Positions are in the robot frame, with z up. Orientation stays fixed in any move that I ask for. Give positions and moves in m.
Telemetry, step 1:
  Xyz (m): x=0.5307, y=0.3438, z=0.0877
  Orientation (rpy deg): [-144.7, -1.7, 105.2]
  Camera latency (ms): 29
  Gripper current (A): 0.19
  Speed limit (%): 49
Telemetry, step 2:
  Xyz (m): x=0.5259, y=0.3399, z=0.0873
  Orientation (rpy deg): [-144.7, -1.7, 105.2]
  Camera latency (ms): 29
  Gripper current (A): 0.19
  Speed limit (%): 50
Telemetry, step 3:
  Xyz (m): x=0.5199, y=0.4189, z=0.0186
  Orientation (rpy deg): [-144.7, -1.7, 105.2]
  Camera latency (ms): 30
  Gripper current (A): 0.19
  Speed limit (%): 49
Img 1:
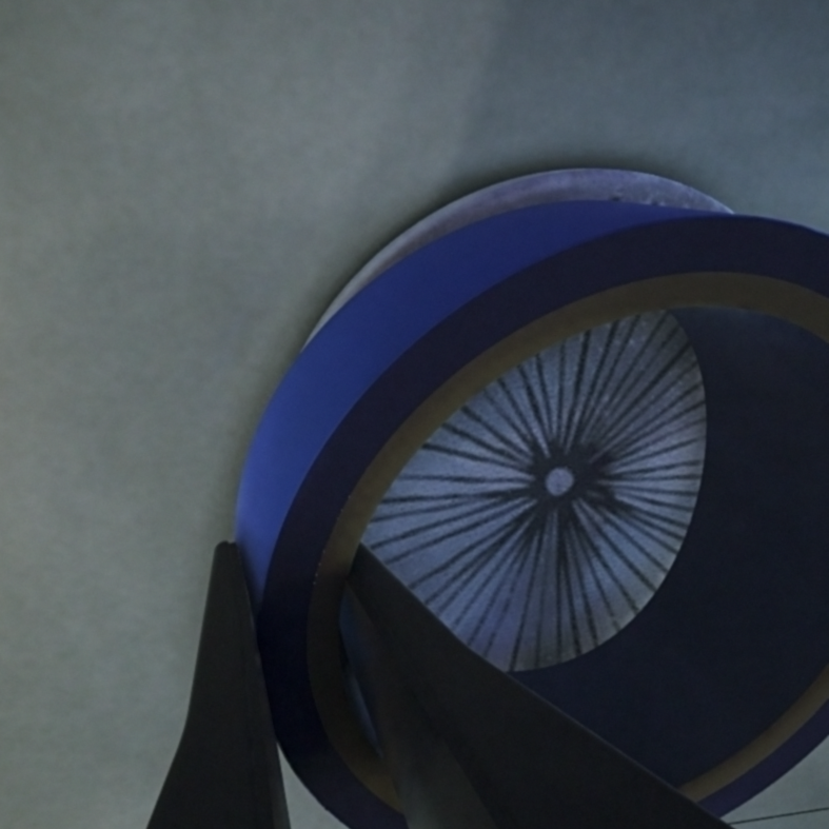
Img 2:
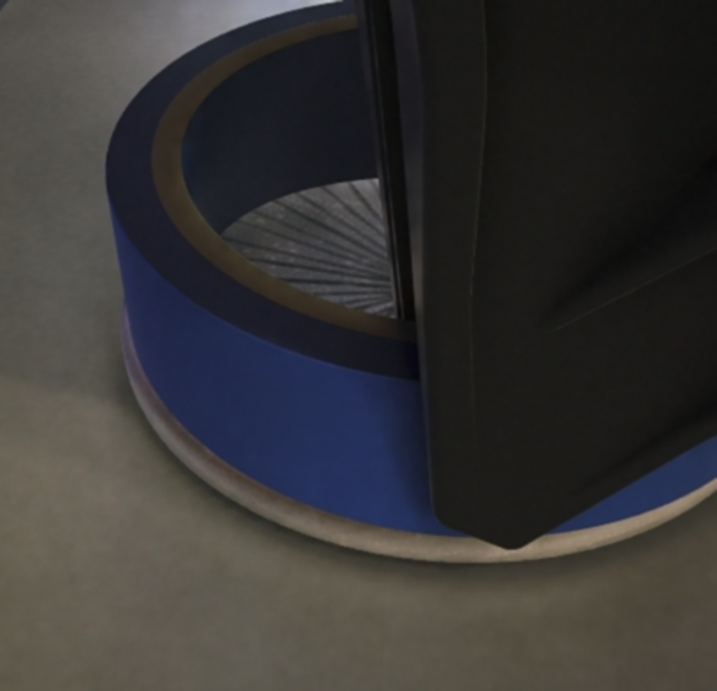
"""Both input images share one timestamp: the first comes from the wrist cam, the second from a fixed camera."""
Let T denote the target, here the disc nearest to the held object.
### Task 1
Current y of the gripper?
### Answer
0.4189 m
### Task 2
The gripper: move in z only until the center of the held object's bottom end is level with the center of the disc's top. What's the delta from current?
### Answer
x=0.0000, y=0.0000, z=-0.0080
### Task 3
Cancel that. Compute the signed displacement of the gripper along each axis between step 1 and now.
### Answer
x=-0.0108, y=0.0751, z=-0.0691
